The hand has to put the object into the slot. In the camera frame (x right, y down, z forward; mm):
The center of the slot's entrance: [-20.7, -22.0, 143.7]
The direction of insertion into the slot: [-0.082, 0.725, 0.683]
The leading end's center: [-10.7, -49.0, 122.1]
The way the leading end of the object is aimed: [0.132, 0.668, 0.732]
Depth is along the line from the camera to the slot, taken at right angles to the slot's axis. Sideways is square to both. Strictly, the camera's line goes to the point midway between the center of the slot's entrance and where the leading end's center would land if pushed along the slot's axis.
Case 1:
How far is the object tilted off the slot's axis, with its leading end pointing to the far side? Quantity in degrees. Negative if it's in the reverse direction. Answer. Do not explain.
3
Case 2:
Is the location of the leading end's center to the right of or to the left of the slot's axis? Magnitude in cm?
Right, 0.7 cm
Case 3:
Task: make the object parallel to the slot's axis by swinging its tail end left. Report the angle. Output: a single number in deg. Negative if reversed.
-13
